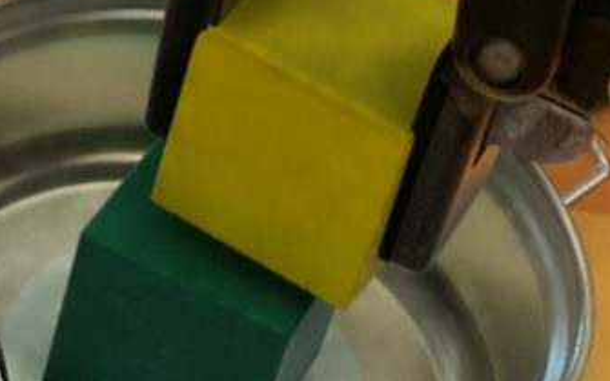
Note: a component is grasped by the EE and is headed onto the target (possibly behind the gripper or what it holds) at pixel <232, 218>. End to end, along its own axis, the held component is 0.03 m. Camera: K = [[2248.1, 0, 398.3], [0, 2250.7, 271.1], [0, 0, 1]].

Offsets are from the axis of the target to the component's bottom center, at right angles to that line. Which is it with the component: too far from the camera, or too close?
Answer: Too far from the camera, 3.5 mm.
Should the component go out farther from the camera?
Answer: No
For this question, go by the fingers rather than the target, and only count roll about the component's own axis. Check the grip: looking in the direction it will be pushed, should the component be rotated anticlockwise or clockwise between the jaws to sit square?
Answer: It should be rotated anticlockwise between the jaws.
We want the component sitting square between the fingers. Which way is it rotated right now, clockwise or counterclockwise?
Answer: Right now it's rotated clockwise, by 3°.
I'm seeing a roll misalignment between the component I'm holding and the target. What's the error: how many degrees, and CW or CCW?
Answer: 6° CW
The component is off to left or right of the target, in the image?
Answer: Right
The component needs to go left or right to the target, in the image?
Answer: Left
